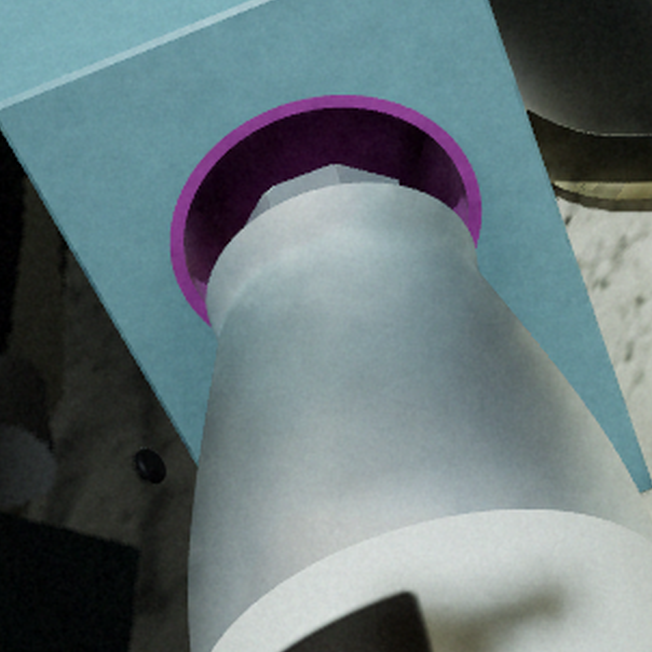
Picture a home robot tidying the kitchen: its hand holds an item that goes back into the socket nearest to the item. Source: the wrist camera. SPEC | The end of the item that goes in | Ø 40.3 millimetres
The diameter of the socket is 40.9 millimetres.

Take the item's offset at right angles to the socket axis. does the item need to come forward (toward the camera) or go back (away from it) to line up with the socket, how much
back, 4 mm
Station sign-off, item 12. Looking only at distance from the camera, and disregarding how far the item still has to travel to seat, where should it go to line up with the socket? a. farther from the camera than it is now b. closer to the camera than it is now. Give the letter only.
a
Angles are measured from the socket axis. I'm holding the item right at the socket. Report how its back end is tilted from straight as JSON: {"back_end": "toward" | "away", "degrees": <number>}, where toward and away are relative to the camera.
{"back_end": "away", "degrees": 9}
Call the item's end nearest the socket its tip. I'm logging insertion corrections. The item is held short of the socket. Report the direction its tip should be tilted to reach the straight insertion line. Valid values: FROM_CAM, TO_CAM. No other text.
FROM_CAM
